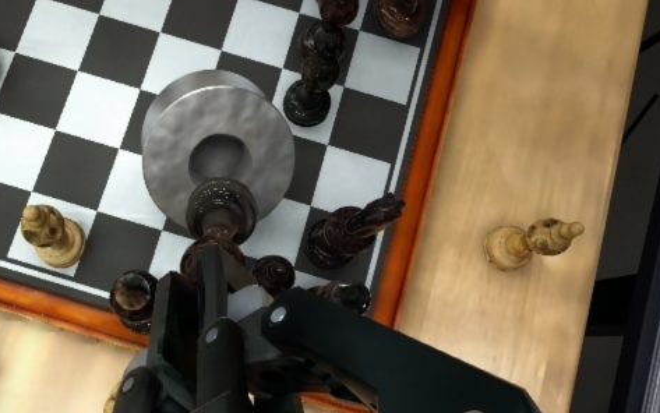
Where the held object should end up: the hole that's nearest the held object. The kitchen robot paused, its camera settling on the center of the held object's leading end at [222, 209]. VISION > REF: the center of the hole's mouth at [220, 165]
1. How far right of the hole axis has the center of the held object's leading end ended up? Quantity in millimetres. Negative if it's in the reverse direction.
-6

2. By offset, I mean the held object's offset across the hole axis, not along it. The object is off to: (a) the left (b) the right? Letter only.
a

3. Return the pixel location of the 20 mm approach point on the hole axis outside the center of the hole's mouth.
[226, 180]

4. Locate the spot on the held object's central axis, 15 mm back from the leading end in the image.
[220, 227]

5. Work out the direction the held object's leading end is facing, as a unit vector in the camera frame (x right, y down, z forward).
[0.06, -0.51, 0.86]

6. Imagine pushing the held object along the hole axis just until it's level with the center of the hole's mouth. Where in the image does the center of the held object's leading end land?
[208, 168]

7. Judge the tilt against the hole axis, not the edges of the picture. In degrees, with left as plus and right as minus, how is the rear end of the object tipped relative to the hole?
+11°

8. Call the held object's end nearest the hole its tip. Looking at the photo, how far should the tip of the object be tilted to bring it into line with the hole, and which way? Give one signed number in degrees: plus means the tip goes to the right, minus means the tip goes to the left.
-11°

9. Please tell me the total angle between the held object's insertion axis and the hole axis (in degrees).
11°
